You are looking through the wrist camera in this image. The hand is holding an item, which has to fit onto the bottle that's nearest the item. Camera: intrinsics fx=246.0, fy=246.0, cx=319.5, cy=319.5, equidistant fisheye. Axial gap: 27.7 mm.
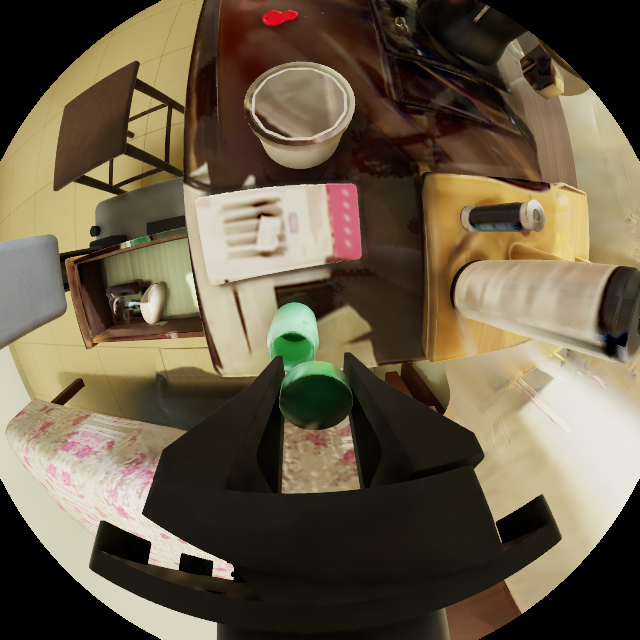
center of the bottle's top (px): (291, 352)
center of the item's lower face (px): (315, 389)
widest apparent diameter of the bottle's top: 48 px
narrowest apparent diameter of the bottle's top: 42 px
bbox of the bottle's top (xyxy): [268, 330, 315, 373]
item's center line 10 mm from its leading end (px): (316, 404)
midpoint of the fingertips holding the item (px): (313, 363)
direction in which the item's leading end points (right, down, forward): [-0.06, -0.34, 0.94]
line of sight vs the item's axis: 36 deg
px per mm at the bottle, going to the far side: 1.7
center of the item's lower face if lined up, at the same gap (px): (289, 382)
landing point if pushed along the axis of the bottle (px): (312, 359)
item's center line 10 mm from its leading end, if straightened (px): (316, 403)
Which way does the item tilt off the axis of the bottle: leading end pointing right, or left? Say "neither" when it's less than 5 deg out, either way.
neither
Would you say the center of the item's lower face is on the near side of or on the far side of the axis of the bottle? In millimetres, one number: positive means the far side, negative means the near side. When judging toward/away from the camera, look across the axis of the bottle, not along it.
3.7
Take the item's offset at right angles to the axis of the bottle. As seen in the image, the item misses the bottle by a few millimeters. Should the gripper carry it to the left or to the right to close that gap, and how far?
To the left, 11.1 mm
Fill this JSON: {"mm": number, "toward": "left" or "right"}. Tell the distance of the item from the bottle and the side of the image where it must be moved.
{"mm": 11.1, "toward": "left"}
